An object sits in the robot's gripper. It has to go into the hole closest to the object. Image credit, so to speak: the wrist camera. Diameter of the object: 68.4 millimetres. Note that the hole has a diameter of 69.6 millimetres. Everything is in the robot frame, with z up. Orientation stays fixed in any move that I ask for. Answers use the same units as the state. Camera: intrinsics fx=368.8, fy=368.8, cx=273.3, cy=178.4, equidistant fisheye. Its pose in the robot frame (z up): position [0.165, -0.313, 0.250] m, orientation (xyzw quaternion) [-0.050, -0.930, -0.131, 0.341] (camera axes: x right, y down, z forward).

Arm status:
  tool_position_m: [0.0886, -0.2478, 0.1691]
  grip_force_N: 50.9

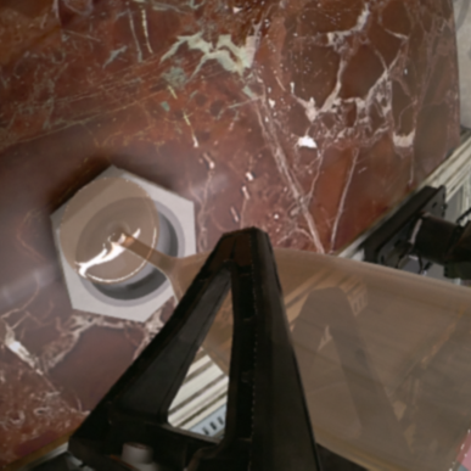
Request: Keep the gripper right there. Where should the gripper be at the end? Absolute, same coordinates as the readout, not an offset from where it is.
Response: [0.0886, -0.2478, 0.1691]
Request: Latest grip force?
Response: 50.9 N
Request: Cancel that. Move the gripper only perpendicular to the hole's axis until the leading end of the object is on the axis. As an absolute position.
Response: [0.0748, -0.2245, 0.1691]
